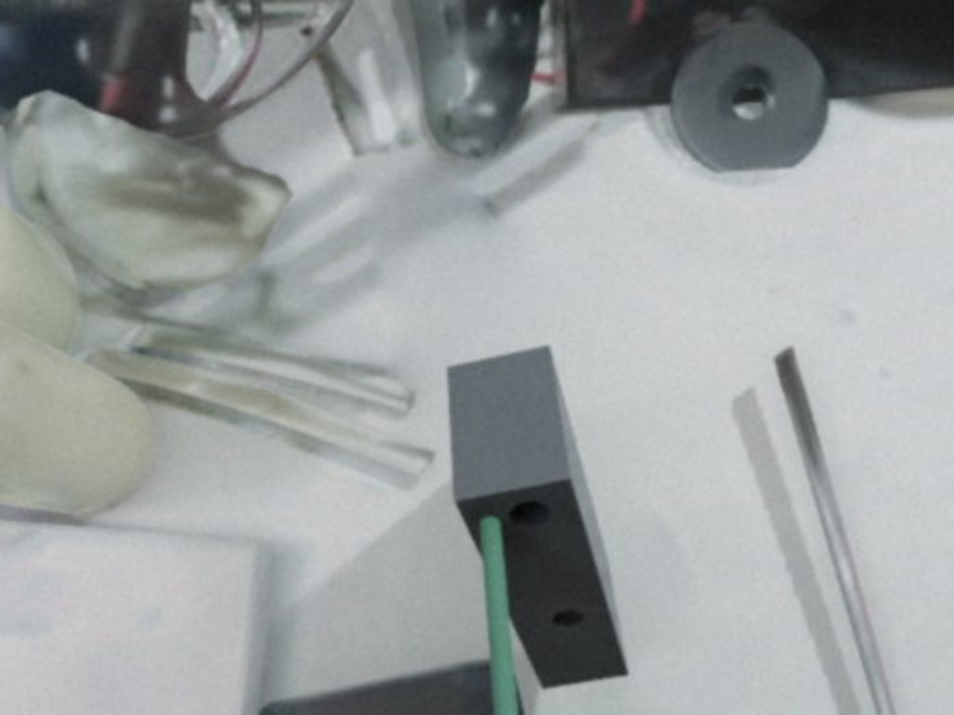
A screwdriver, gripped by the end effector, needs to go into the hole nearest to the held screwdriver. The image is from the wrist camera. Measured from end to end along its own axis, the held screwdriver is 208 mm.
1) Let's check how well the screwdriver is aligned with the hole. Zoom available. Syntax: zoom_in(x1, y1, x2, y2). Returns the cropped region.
zoom_in(340, 450, 570, 680)
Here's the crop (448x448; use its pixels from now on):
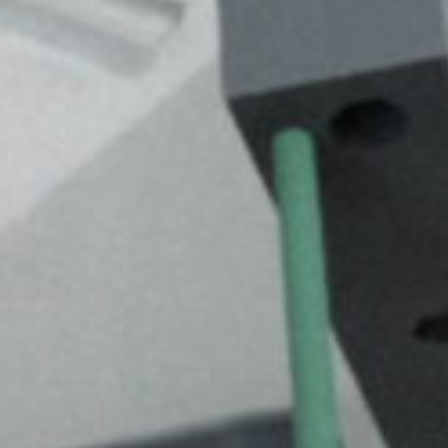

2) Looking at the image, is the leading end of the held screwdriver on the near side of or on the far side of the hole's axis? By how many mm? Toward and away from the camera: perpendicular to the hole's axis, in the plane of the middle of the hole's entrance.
far side, 0.7 mm

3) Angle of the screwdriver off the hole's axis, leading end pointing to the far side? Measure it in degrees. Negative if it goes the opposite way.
-1

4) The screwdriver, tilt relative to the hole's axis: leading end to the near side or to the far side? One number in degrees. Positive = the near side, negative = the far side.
1

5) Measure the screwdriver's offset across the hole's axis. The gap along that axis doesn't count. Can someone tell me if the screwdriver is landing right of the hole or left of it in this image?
It's landing left of it.

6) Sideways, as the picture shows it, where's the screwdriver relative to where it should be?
Too far left

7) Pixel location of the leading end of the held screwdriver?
[293, 141]

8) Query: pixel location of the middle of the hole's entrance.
[369, 125]

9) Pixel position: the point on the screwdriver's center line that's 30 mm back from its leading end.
[313, 390]

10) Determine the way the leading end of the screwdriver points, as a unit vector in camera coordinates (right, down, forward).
[-0.06, -0.73, 0.68]

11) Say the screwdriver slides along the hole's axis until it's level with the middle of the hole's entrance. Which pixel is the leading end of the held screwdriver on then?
[292, 136]
